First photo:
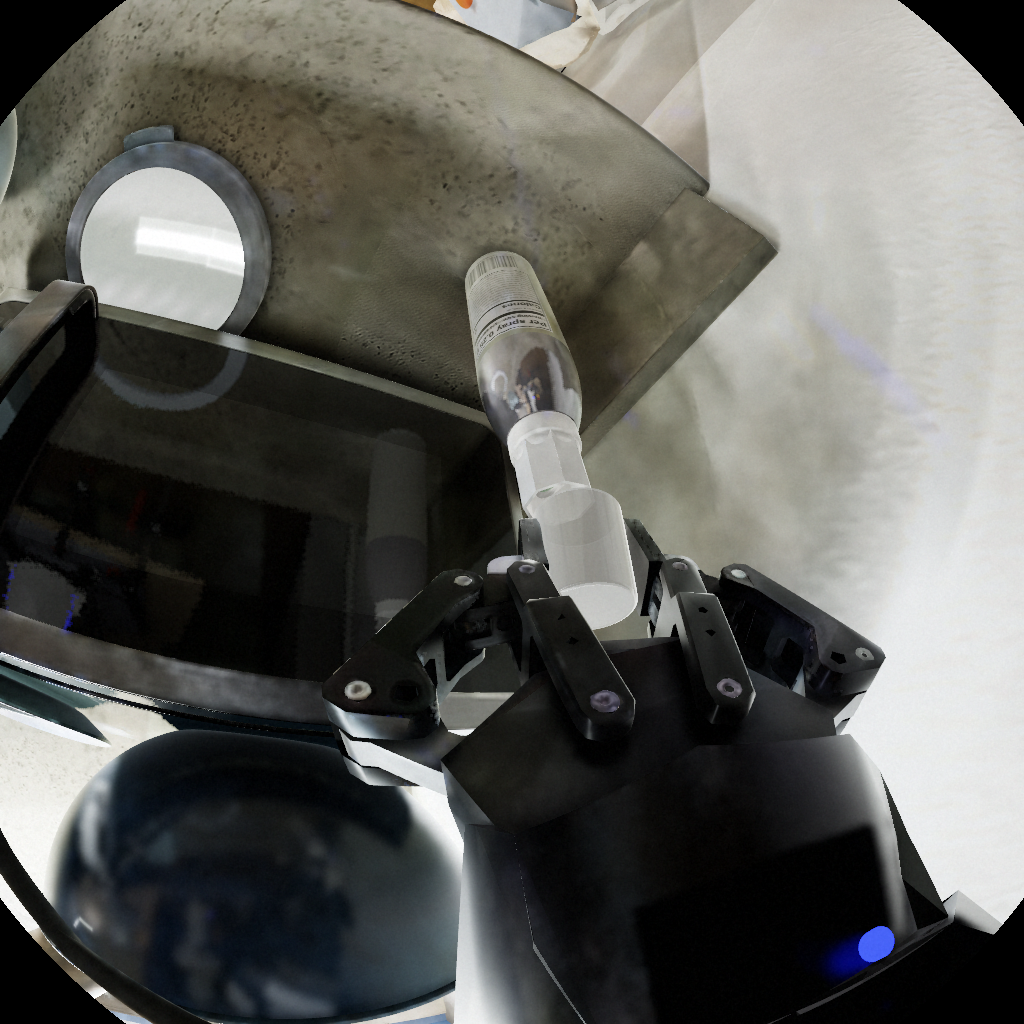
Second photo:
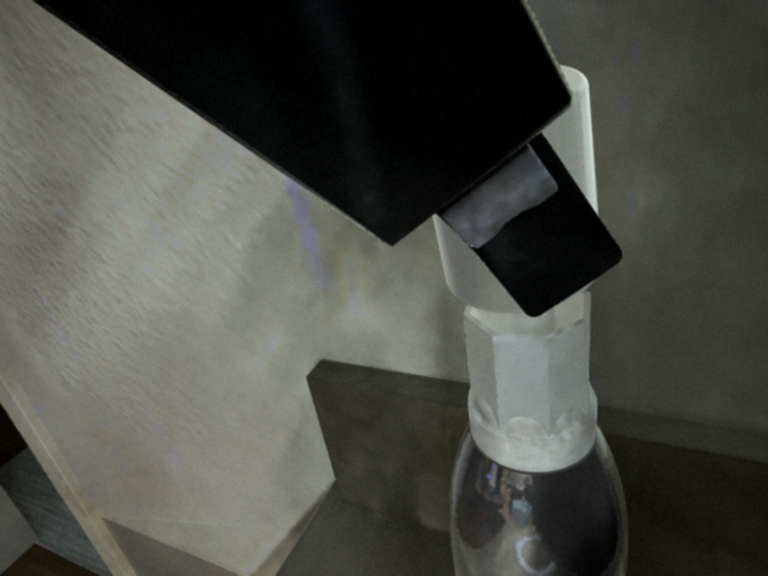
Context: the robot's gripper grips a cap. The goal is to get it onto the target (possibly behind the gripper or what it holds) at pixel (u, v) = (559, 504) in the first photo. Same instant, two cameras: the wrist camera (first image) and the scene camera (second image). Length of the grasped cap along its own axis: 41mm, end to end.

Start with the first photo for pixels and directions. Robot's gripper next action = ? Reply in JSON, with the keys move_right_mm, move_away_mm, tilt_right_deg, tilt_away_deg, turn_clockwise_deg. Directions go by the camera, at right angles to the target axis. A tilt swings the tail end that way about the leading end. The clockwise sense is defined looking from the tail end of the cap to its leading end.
{"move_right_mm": -5.4, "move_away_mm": -2.0, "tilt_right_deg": 5, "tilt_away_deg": 8, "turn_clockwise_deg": 0}

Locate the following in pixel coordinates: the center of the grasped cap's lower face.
(577,519)

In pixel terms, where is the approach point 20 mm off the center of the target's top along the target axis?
(569,546)

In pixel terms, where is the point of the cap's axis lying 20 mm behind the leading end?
(583,560)

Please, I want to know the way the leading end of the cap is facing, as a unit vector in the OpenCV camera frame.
[-0.02, -0.74, 0.67]

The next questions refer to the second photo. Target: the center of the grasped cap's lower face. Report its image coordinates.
(520,263)

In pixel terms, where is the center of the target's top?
(526,303)

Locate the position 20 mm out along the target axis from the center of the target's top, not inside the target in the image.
(523,225)

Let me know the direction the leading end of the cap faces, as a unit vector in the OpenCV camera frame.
[0.26, 0.78, 0.57]

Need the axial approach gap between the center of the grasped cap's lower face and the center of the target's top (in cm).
0.78

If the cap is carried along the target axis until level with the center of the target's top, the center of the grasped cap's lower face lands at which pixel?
(521,292)

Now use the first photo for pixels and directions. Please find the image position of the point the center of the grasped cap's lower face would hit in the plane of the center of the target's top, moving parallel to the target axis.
(572,504)

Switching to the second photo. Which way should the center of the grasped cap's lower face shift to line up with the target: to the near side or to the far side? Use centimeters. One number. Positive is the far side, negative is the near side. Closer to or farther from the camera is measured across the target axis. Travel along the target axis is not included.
-0.56
